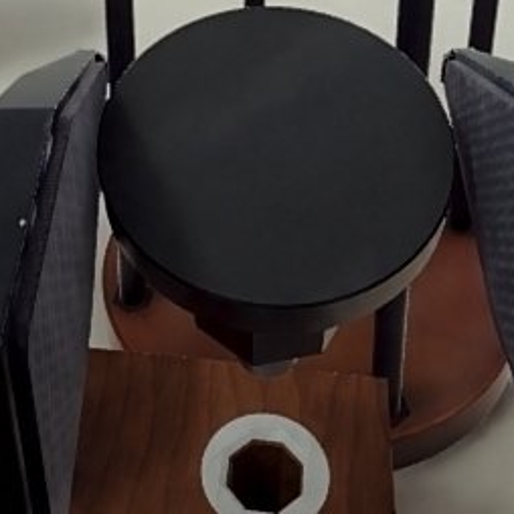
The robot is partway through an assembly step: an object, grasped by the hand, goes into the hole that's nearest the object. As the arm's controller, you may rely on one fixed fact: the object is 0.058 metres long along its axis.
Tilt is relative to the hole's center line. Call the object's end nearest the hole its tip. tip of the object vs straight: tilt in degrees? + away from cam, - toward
+20°
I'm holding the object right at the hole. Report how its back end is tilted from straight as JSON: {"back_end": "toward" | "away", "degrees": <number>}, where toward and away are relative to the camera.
{"back_end": "toward", "degrees": 20}
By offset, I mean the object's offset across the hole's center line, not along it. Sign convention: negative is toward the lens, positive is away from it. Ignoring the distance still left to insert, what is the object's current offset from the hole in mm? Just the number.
6.1
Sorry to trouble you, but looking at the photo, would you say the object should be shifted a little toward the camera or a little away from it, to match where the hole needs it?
toward
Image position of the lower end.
[266, 355]
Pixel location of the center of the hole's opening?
[265, 470]
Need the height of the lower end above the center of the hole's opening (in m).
0.0174
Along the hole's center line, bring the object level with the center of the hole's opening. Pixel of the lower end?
[264, 435]
